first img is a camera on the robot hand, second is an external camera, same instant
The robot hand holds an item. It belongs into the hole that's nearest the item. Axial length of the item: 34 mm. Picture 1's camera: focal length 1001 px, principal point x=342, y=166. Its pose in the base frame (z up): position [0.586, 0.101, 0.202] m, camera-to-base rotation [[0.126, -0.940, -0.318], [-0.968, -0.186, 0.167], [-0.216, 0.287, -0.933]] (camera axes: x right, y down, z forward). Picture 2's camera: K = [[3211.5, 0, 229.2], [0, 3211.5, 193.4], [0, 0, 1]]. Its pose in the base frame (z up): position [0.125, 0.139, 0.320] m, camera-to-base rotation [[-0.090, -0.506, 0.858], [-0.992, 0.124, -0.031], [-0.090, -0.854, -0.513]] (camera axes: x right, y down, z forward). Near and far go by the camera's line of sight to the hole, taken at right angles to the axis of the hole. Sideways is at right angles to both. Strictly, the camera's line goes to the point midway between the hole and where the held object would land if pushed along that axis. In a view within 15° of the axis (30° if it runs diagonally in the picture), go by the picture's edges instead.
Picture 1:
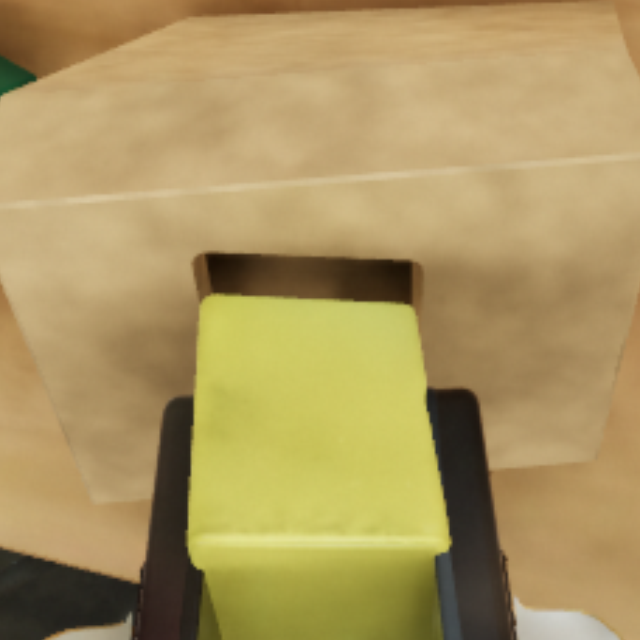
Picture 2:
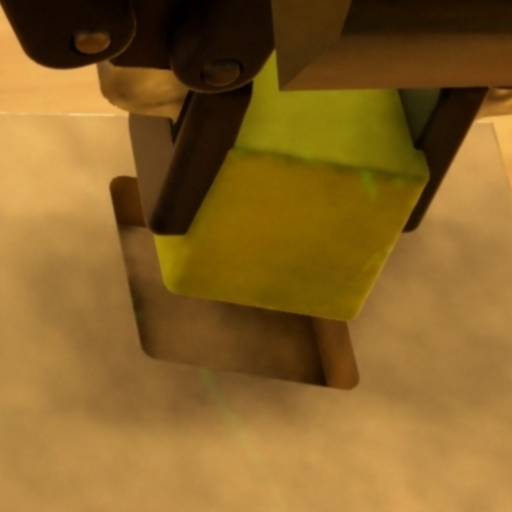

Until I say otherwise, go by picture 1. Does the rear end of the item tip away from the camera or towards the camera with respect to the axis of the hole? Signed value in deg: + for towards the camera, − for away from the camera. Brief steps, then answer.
Leading end at x=314, y=363
30 mm back along its center line: x=324, y=572
If it were straight, that would be at x=327, y=574
The difference has a component of 1.6 px towards the camera
At about 3.95 px/mm, that's 1.6 / 3.95 = 0.4 mm
Its rear end leans asin(0.4 / 30) = 1° that way, so its leading end points away from the camera
Final answer: 1

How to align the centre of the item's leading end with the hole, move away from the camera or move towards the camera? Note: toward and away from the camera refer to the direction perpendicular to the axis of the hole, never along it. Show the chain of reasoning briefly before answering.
Picture 1: leading end at x=314, y=363, hole at x=314, y=330
Picture 2: leading end at x=243, y=228, hole at x=233, y=281
Let g be the gap along the axis, d the offset away from picture 1's camera, and s the offset to the right in picture 1
s ≈ -0.3 mm
In picture 1 it looks 4.6 mm out along the axis: 0.79 g + 0.62 d = 4.6
In picture 2 it looks 7.5 mm out along the axis: 0.62 g - 0.67 d + 0.4 s = 7.5
Solving: g = 8.5 mm, d = -3.5 mm
Final answer: away

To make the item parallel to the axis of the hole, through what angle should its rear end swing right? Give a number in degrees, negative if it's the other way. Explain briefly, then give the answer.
Leading end at x=314, y=363
30 mm back along its center line: x=324, y=572
If it were straight, that would be at x=327, y=574
The difference has a component of 3.4 px left
At about 8.53 px/mm, that's 3.4 / 8.53 = 0.4 mm
Its rear end leans asin(0.4 / 30) = 1° that way, so its leading end points right
Final answer: 1

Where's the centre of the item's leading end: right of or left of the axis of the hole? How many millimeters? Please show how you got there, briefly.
Leading end at x=314, y=363, hole at x=314, y=330
Gap along the axis ≈ 8.6 mm
Pushed straight in, it lands at x=311, y=315
Its miss has a component of 2.3 px left
Scale that way ≈ 6.81 px/mm
Offset = 2.3 / 6.81 = 0.3 mm
Final answer: 0.3 mm left
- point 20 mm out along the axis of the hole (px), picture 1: x=322, y=449
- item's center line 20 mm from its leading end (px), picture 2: x=281, y=143
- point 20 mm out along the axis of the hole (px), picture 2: x=272, y=201
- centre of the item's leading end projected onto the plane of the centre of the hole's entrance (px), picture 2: x=227, y=261

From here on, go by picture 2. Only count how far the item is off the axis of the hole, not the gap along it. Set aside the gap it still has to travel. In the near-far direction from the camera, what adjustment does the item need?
Move it nearer the camera.

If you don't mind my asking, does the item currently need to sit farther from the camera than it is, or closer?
closer
